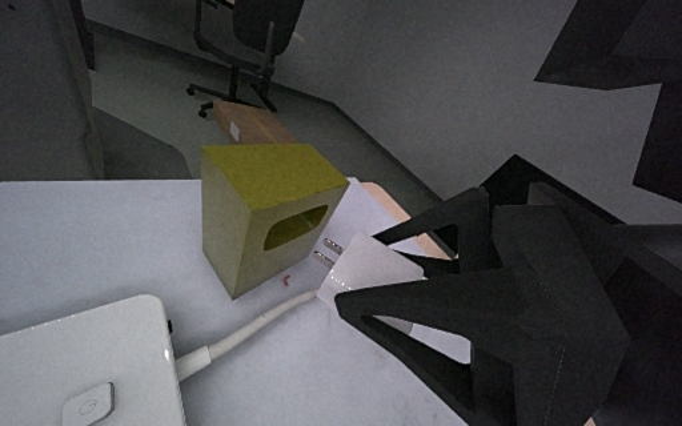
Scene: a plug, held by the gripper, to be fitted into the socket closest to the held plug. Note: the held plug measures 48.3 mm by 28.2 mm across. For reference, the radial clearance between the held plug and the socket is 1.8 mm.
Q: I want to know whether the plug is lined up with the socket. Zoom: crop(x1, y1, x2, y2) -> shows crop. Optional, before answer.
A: crop(220, 190, 410, 380)
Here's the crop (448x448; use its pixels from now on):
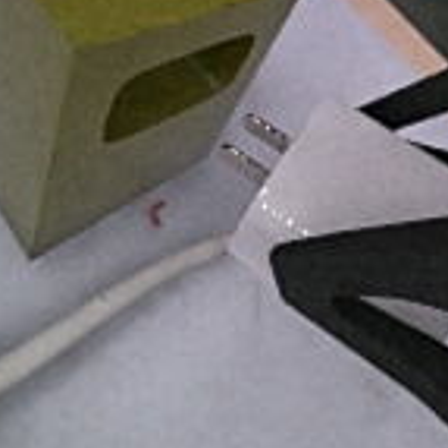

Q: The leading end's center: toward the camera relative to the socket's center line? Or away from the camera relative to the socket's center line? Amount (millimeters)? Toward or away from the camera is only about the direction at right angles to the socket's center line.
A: Hard to tell from this view: probably between 9.0 mm toward and 2.0 mm away. I'd look again from closer, or from another side.

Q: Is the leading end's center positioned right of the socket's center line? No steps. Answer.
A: yes

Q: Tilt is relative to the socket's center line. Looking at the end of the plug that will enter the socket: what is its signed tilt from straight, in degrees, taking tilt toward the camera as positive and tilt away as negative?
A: 5°

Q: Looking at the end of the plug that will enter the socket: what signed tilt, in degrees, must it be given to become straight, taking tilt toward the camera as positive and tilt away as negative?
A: -5°

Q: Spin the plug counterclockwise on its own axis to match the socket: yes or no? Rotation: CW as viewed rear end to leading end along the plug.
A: no

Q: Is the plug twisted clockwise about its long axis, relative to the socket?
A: no

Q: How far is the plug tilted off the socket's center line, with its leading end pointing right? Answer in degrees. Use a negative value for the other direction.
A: -16

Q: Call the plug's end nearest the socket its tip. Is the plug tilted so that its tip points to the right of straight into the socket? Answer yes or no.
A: no

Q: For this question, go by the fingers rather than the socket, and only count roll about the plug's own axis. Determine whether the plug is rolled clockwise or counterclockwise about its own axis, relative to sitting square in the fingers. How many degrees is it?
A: counterclockwise, 8 deg
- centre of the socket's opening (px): [185, 85]
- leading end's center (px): [231, 132]
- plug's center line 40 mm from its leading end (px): [357, 215]
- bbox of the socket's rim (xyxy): [102, 34, 253, 143]
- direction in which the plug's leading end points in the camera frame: [-0.84, -0.51, 0.16]
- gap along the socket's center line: 21.2 mm
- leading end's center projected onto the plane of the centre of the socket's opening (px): [185, 78]
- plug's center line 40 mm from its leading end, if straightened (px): [332, 251]
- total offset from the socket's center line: 3.9 mm
